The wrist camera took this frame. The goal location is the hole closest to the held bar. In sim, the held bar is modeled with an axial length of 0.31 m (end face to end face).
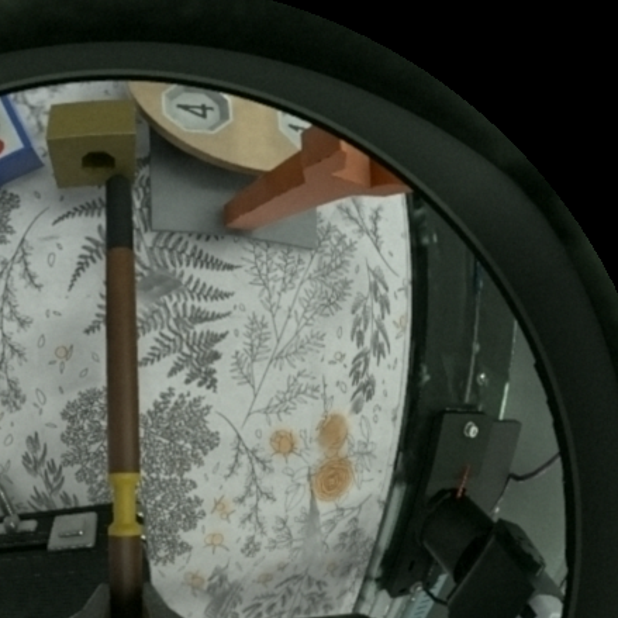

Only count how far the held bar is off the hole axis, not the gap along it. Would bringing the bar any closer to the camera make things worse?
No
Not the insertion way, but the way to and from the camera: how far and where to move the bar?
10.4 mm closer to the camera
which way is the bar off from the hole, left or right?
right
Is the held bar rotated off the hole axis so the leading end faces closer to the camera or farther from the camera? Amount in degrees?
0 degrees
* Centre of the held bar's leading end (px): [118, 179]
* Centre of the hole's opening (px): [97, 163]
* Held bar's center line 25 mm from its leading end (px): [119, 214]
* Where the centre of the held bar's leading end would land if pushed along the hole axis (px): [118, 177]
